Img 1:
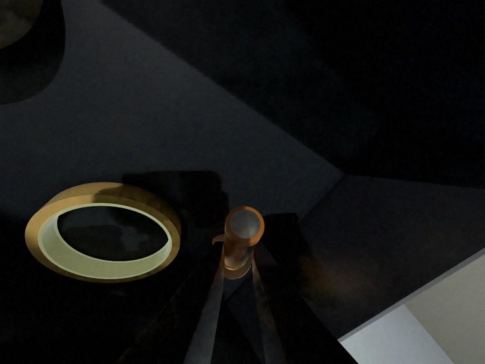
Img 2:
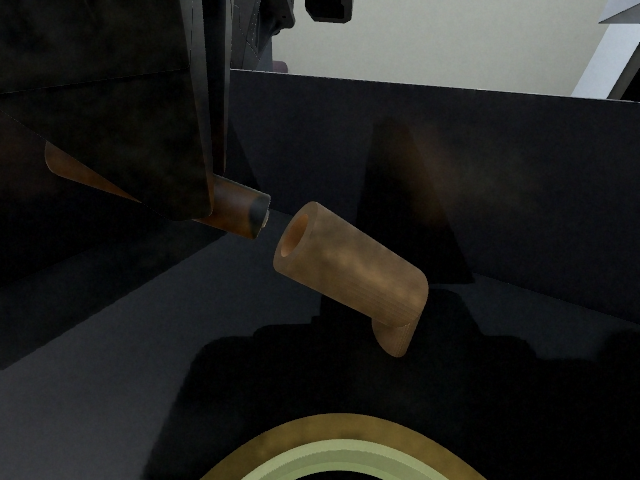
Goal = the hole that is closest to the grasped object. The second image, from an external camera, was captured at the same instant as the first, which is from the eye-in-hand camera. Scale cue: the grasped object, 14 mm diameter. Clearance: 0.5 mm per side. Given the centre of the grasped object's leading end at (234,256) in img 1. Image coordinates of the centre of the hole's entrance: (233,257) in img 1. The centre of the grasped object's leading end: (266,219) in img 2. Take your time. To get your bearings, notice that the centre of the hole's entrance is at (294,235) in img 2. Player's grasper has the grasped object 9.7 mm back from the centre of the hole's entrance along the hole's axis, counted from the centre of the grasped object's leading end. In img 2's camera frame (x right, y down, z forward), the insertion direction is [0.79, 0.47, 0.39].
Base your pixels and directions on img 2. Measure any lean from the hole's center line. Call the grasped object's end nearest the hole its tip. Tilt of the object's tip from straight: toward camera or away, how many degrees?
Toward, 6°
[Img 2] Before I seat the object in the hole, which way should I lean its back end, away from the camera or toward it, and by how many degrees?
Toward the camera, by 6 degrees.
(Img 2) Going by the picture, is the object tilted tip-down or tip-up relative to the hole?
tip-up
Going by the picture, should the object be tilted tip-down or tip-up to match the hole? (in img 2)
tip-down
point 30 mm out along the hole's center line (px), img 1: (238,256)
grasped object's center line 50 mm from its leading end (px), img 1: (245,223)
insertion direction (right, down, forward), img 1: [-0.14, 0.40, 0.91]
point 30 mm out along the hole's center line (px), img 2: (200,181)
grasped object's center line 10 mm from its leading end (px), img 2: (233,207)
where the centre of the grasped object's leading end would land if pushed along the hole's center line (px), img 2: (293,235)
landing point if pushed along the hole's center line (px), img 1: (233,256)
